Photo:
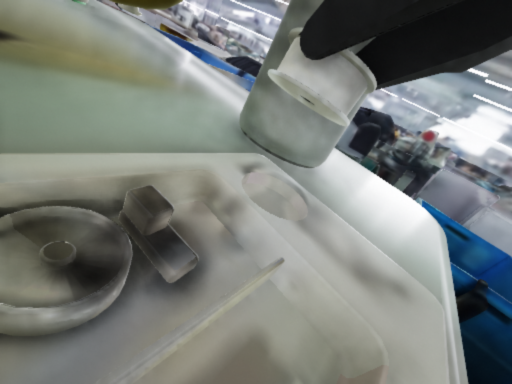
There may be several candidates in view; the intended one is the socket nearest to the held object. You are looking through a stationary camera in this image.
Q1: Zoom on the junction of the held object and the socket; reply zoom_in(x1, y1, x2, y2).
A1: zoom_in(110, 30, 390, 310)
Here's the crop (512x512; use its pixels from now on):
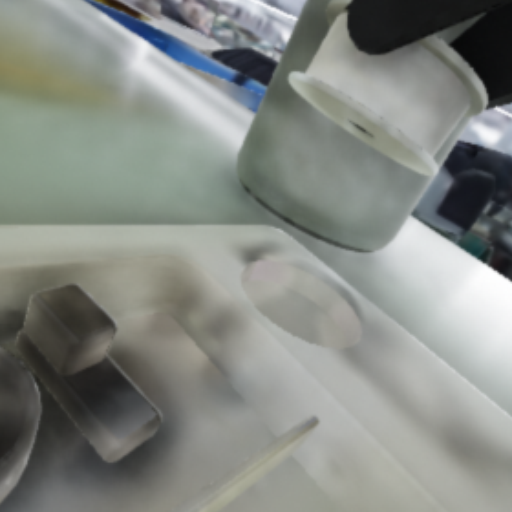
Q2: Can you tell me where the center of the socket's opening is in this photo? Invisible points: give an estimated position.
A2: (302, 300)
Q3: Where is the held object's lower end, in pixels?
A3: (360, 129)
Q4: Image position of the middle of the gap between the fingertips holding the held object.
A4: (373, 82)
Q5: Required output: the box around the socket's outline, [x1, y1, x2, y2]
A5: [240, 260, 361, 348]
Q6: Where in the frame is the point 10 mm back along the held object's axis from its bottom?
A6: (402, 63)
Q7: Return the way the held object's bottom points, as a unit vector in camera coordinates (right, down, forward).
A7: [-0.52, 0.79, 0.33]
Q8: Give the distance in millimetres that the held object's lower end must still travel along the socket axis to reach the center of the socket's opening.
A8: 33.0 mm
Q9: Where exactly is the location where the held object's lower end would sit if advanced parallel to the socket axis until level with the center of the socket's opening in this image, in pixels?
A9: (266, 300)
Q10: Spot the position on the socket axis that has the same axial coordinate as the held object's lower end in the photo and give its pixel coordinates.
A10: (395, 146)
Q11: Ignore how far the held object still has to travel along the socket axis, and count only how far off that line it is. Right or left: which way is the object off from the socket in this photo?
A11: It's off to the left.
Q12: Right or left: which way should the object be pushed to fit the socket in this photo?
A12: It should be pushed to the right.
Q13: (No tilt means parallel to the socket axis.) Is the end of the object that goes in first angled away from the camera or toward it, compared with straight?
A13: toward
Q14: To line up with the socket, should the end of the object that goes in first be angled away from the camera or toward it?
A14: away
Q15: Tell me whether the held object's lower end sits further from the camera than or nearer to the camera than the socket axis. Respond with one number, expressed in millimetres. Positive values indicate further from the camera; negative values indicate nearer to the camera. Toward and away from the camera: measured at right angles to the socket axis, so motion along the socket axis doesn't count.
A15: -7.8
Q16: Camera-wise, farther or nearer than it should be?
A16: Nearer
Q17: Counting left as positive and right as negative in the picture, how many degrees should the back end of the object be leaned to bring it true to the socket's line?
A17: 4°
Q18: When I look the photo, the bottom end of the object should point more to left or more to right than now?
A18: right
